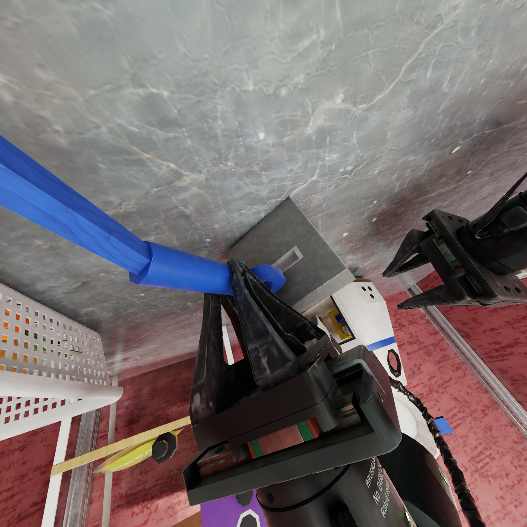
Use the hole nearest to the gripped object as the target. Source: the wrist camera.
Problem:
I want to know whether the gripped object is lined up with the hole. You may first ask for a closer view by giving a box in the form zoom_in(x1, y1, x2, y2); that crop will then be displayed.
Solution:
zoom_in(70, 150, 350, 430)
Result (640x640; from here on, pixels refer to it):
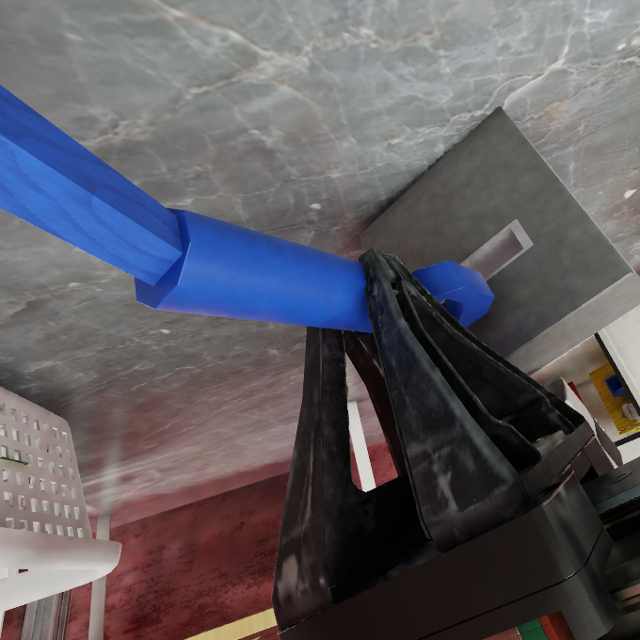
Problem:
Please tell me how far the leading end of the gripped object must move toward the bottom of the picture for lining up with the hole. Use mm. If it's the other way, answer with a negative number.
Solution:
-22.6
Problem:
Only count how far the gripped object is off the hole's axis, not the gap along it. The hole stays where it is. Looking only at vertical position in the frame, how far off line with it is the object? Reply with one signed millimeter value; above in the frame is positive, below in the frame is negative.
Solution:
-22.6 mm
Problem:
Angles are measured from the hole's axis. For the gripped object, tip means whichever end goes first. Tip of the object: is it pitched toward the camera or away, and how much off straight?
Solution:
Away, 6°
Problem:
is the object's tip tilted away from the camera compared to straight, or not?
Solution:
yes
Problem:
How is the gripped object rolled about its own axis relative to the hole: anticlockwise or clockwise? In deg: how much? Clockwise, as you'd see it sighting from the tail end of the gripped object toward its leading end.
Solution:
Clockwise, 1°
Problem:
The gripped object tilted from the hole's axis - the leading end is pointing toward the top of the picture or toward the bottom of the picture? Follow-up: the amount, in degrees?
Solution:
Up, 4°
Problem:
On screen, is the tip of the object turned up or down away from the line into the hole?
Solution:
up
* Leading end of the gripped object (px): (458, 316)
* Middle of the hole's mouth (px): (478, 267)
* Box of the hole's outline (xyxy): [437, 226, 523, 307]
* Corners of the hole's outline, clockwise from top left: (437, 284), (509, 226), (523, 248), (447, 307)
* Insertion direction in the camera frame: [0.58, 0.30, 0.76]
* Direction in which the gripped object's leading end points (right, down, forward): [0.53, 0.21, 0.82]
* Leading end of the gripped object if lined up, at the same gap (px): (471, 264)
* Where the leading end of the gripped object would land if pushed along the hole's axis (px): (465, 319)
